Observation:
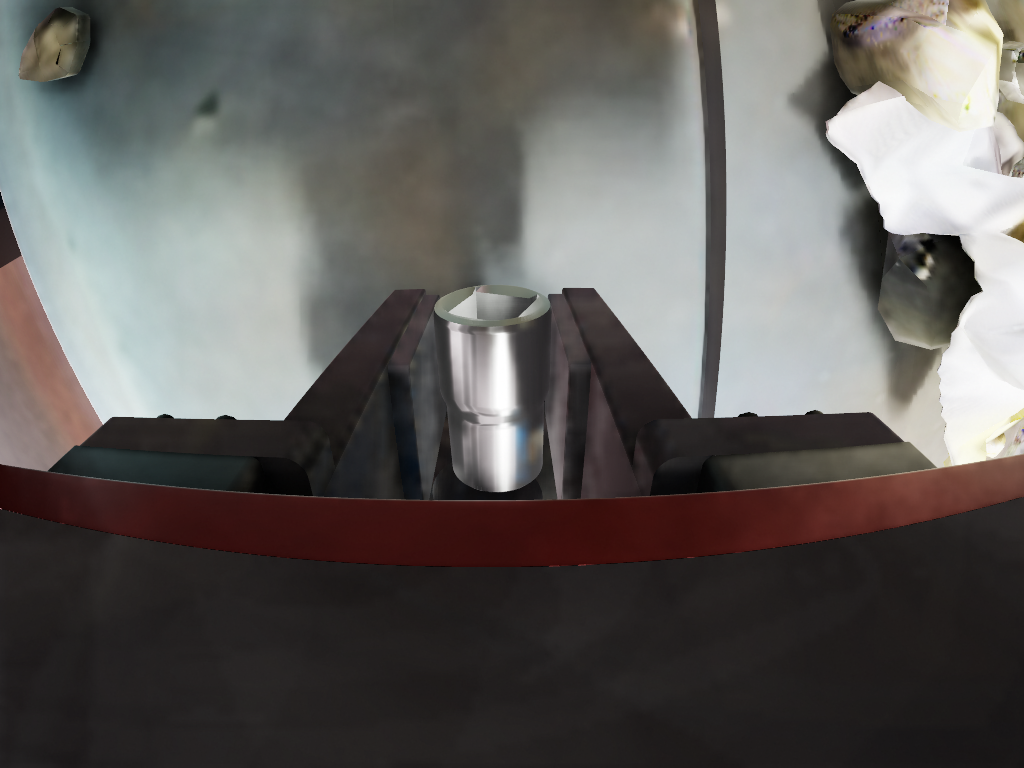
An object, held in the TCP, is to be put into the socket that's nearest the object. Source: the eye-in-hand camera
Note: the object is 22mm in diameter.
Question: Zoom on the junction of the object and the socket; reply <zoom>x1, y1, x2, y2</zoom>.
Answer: <zoom>270, 250, 660, 640</zoom>
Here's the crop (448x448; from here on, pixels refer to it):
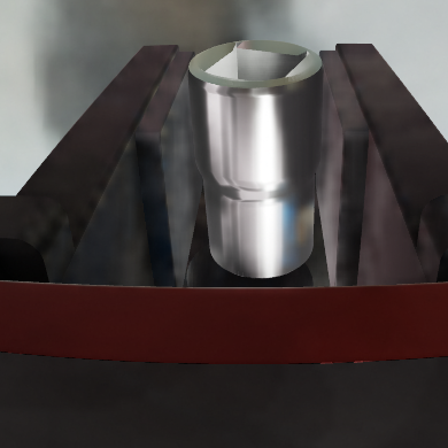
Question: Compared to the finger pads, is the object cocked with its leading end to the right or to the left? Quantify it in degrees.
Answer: Right, 1°
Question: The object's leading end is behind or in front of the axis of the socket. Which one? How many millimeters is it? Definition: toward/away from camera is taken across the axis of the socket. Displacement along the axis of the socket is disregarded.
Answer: Behind, 5.7 mm
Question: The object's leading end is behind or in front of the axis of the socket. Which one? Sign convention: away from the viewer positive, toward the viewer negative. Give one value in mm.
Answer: 5.7
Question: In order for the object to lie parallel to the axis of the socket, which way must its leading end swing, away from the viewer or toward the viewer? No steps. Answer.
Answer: Away
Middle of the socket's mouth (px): (250, 278)
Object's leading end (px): (261, 246)
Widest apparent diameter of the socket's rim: 127 px
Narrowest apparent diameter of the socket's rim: 90 px
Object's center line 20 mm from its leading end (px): (258, 156)
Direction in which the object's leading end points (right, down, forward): [0.01, 0.87, 0.49]
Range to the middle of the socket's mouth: 11.1 cm
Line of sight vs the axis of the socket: 45°
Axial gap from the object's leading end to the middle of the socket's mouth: 3.2 mm
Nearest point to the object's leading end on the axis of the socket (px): (252, 266)
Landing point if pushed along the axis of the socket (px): (259, 258)
